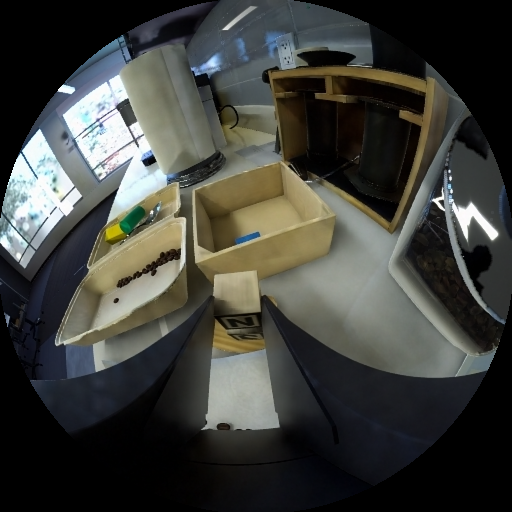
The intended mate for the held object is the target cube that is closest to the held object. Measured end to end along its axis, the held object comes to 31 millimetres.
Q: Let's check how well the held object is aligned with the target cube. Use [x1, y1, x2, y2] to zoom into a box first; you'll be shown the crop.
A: [220, 260, 320, 360]
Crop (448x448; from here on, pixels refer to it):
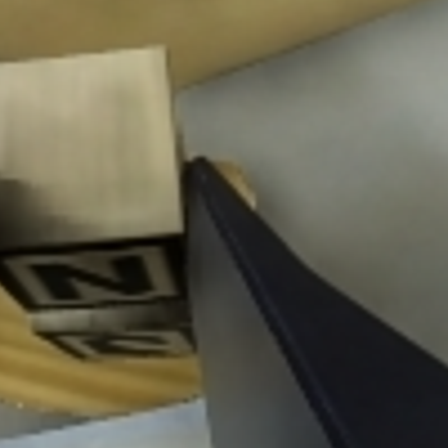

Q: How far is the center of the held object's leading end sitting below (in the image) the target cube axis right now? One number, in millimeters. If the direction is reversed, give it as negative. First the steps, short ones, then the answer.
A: Bottom at x=107, y=226, target cube at x=108, y=249
Gap along the axis ≈ 5.2 mm
Pushed straight on, it lands at x=114, y=235
Its miss has a component of 14.2 px toward the top of the picture
Scale that way ≈ 5.38 px/mm
Offset = 14.2 / 5.38 = 2.6 mm
=> -2.6

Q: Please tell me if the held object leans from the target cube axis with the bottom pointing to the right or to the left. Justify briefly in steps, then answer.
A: Bottom at x=107, y=226
30 mm back along its center line: x=74, y=145
If it were straight, that would be at x=53, y=158
The difference has a component of 19.4 px to the right
At about 6.96 px/mm, that's 19.4 / 6.96 = 2.8 mm
Its back end leans asin(2.8 / 30) = 5° that way, so its bottom points to the left
=> left

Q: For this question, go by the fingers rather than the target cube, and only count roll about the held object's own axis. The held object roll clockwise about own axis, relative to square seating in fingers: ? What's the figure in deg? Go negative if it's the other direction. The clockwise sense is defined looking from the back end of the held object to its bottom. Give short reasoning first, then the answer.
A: Across its bottom, its midline runs from x=24, y=232 to x=192, y=217
Square in the fingers, that would run from x=24, y=231 to x=192, y=218
So it's rolled about 1° anticlockwise
=> -1

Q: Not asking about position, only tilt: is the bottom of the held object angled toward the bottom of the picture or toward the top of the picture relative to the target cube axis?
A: down

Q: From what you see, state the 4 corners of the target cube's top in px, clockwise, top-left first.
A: x=31, y=180, x=187, y=165, x=195, y=324, x=26, y=333

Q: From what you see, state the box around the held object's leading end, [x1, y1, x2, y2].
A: [24, 141, 200, 314]

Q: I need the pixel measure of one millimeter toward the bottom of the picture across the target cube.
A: 5.4

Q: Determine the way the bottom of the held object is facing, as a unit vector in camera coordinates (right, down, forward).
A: [0.09, 0.63, 0.77]

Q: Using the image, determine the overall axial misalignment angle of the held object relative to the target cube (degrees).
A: 6°

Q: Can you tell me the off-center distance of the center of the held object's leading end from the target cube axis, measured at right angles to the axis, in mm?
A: 2.9 mm
